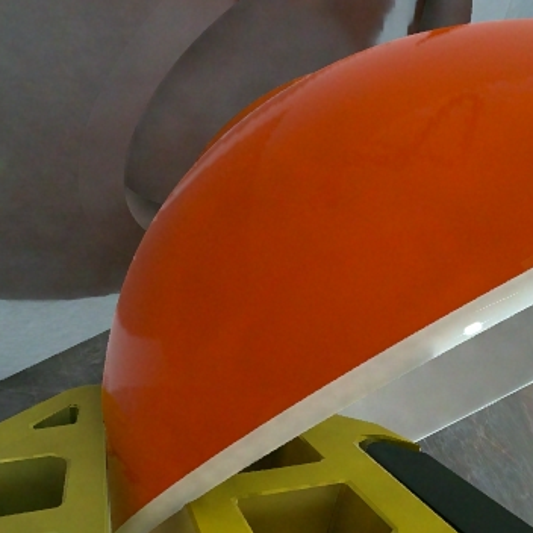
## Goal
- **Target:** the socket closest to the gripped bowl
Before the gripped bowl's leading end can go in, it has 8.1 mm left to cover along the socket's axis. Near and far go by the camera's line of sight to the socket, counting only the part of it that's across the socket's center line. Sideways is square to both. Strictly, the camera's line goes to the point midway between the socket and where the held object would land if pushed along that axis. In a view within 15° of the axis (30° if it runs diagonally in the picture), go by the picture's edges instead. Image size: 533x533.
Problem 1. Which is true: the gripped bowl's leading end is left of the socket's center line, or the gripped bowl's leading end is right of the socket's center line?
left

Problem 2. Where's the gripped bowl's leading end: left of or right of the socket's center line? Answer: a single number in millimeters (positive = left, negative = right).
6.5

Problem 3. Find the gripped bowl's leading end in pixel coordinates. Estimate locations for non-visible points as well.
(288, 176)

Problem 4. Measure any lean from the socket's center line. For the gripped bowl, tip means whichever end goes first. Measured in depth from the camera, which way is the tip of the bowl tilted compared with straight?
Away from the camera

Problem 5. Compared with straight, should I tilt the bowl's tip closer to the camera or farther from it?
Closer to the camera.

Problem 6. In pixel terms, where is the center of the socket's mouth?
(297, 136)
